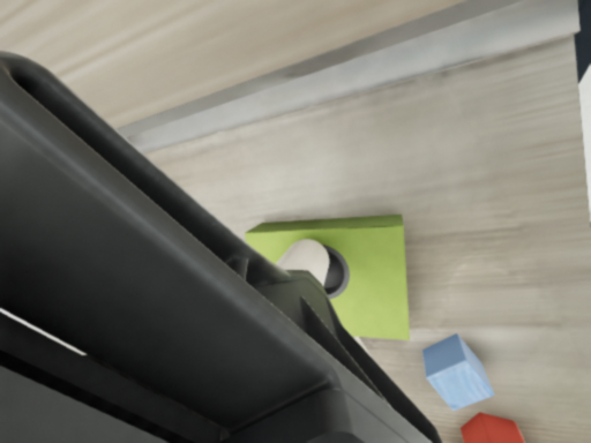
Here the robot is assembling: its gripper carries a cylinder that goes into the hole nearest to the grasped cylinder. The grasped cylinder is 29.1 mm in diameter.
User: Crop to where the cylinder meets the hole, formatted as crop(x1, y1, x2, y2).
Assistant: crop(250, 200, 370, 320)
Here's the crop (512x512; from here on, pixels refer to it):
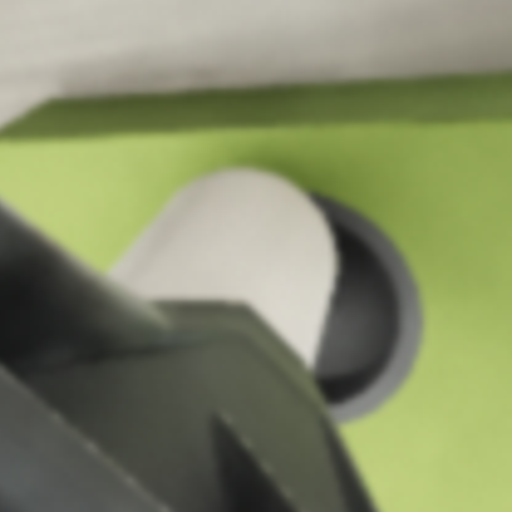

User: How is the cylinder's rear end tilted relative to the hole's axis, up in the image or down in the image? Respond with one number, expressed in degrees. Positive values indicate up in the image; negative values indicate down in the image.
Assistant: 5

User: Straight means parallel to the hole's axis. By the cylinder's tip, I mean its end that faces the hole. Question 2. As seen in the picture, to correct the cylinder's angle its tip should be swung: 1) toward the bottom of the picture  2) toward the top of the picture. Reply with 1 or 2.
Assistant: 2

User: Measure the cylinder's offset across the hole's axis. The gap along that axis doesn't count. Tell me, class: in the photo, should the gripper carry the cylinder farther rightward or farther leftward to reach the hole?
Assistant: It should carry it farther rightward.

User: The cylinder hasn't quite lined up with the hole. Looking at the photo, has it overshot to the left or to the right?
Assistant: It has overshot to the left.

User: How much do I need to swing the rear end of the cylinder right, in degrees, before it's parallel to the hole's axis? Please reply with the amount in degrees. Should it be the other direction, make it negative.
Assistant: -7

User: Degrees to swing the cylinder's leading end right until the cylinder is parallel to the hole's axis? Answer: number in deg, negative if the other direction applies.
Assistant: 7

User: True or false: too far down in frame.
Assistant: False

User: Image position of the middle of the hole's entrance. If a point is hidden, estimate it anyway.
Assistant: (294, 311)

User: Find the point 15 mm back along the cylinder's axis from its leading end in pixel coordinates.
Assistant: (227, 289)

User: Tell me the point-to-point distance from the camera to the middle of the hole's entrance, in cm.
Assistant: 20.2 cm

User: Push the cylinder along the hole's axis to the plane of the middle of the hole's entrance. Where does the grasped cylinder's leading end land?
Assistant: (248, 251)
